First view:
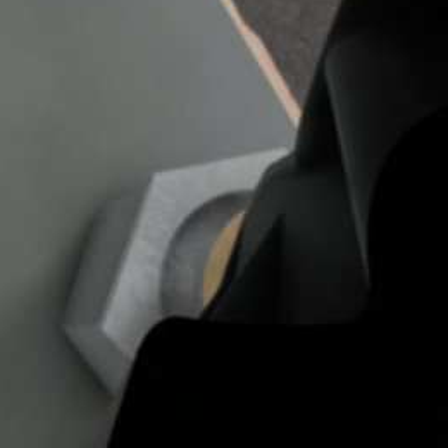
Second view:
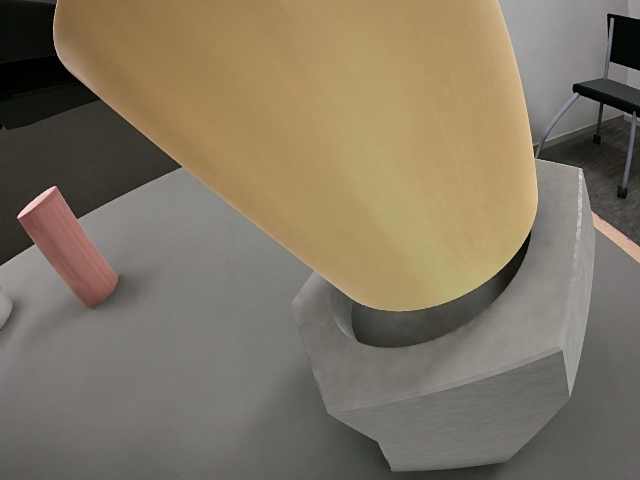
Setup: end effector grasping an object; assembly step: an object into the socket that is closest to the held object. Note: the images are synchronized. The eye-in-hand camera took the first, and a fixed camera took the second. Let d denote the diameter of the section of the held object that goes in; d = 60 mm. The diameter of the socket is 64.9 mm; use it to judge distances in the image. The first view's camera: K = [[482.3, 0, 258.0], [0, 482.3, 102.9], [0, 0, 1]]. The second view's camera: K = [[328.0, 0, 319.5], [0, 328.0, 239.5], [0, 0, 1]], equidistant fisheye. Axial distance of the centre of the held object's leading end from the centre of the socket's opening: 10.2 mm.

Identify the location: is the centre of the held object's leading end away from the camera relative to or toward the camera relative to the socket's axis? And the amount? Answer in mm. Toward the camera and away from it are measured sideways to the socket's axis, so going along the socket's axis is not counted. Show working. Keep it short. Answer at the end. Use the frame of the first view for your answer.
The first view: leading end at (284, 285), socket at (252, 282)
The second view: leading end at (428, 216), socket at (421, 246)
Let g be the gap along the axis, d the offset away from the first view's camera, and s the offset downward in the first view
s ≈ 1.6 mm
In the first view it looks 10.4 mm out along the axis: 0.29 g + 0.96 d - 0.01 s = 10.4
In the second view it looks 5.2 mm out along the axis: 0.81 g - 0.3 d - 0.5 s = 5.2
Solving: g = 10.3 mm, d = 7.7 mm
=> 7.7 mm away
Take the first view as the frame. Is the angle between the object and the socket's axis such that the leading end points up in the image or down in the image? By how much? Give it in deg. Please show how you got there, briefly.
Leading end at (284, 285)
10 mm back along its center line: (297, 287)
If it were straight, that would be at (295, 285)
The difference has a component of 2.0 px down in the image
At about 3.39 px/mm, that's 2.0 / 3.39 = 0.6 mm
Its back end leans asin(0.6 / 10) = 3° that way, so its leading end points up in the image
=> 3 degrees up
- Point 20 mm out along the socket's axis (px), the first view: (271, 281)
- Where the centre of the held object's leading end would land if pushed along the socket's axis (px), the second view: (444, 243)
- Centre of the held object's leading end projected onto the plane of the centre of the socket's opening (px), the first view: (274, 286)
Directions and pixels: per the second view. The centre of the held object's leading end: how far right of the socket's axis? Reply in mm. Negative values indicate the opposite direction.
+6.1
